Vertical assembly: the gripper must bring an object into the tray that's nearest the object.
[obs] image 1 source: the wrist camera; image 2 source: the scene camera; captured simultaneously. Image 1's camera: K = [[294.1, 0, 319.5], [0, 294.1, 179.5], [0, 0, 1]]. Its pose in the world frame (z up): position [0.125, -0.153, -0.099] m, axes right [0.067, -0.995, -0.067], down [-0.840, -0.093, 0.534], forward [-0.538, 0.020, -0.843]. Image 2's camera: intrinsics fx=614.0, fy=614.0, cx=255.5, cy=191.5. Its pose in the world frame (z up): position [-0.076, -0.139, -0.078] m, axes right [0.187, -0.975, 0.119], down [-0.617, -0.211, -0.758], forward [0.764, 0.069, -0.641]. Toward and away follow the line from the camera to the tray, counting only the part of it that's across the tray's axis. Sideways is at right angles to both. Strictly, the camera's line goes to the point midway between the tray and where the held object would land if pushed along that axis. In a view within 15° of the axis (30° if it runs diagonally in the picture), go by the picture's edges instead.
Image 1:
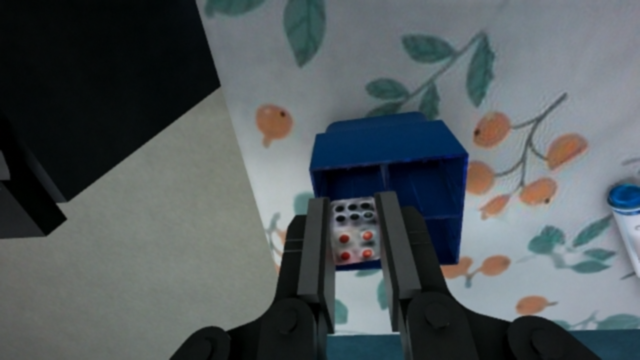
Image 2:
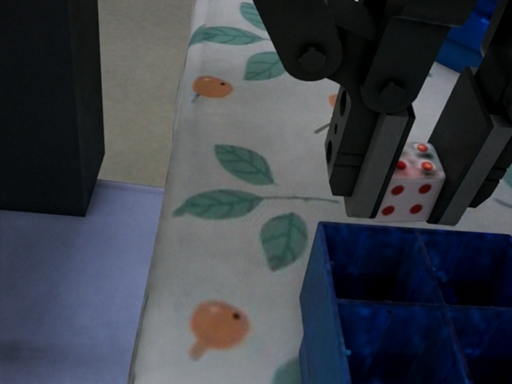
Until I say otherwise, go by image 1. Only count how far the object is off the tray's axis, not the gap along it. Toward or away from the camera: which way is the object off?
Toward the camera

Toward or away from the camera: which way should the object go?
Away from the camera

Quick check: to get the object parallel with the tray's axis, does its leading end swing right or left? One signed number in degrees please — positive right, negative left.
0
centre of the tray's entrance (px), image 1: (352, 196)
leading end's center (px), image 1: (353, 215)
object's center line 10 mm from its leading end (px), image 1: (354, 234)
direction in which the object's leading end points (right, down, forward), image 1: [0.06, -0.54, 0.84]
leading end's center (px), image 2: (393, 205)
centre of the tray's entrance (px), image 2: (378, 261)
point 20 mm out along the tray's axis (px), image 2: (397, 210)
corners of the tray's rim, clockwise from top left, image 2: (323, 224), (415, 229), (440, 303), (336, 298)
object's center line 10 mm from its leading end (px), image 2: (404, 177)
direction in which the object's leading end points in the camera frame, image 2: [-0.13, 0.75, 0.65]
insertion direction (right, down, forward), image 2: [-0.12, 0.76, 0.64]
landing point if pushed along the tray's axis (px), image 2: (377, 250)
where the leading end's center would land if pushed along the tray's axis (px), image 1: (352, 188)
